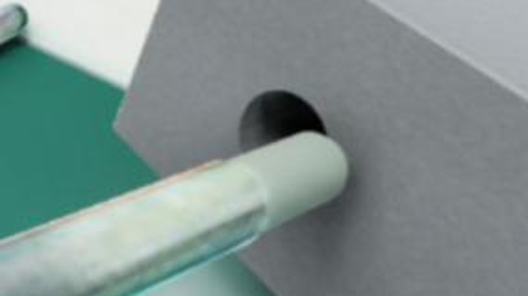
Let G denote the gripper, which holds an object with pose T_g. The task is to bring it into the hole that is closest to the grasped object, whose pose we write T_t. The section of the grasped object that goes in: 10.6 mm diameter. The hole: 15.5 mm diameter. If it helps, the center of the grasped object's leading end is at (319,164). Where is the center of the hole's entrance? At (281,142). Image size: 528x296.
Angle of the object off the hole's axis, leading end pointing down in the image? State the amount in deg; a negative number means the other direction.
-1
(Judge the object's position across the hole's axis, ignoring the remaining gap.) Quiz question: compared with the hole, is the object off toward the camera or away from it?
Toward it
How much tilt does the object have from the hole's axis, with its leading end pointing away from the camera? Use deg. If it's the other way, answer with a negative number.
-1
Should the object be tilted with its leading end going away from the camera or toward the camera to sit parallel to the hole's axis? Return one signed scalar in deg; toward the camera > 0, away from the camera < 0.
-1
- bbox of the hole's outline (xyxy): [239, 90, 328, 192]
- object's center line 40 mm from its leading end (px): (91,260)
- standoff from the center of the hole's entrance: 3.6 mm
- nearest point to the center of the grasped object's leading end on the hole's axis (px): (265,147)
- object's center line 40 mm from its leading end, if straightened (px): (90,251)
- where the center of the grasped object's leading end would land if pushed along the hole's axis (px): (335,158)
